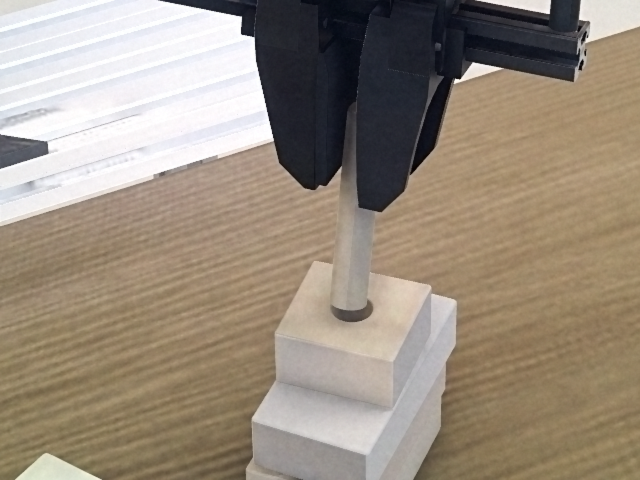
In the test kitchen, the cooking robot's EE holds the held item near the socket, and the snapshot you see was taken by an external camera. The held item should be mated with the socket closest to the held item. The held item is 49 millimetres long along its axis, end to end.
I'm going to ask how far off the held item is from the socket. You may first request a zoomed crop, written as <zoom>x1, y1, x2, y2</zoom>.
<zoom>240, 170, 440, 370</zoom>
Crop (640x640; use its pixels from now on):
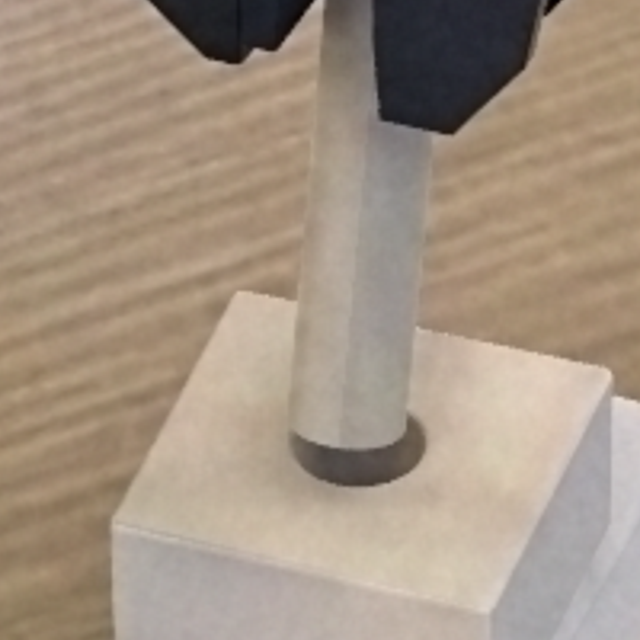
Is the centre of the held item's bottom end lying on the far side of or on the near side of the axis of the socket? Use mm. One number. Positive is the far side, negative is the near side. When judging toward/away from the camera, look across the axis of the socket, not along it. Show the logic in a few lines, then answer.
Leading end at x=346, y=423, socket at x=358, y=441
Gap along the axis ≈ 2.8 mm
Pushed straight in, it lands at x=346, y=453
Its miss has a component of 11.9 px to the near side
Scale that way ≈ 8.73 px/mm
Offset = 11.9 / 8.73 = 1.4 mm
Final answer: -1.4
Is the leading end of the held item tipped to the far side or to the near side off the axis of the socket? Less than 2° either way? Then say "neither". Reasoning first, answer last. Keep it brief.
Leading end at x=346, y=423
20 mm back along its center line: x=369, y=175
If it were straight, that would be at x=344, y=209
The difference has a component of 41.3 px to the far side
At about 8.57 px/mm, that's 41.3 / 8.57 = 4.8 mm
Its rear end leans asin(4.8 / 20) = 14° that way, so its leading end points to the near side
Final answer: near side
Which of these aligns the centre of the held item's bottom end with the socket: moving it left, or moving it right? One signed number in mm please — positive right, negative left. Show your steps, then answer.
Leading end at x=346, y=423, socket at x=358, y=441
Gap along the axis ≈ 2.8 mm
Pushed straight in, it lands at x=346, y=453
Its miss has a component of 12.2 px left
Scale that way ≈ 13.6 px/mm
Offset = 12.2 / 13.6 = 0.9 mm
Final answer: 0.9
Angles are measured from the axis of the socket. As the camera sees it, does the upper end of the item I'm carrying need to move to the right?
No
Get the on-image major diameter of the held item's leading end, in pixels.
119 px
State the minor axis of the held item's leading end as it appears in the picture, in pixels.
51 px
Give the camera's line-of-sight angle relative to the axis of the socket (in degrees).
50°
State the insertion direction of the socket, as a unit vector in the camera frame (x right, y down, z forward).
[0.01, 0.78, 0.62]
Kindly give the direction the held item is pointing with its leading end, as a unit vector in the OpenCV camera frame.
[-0.08, 0.91, 0.41]
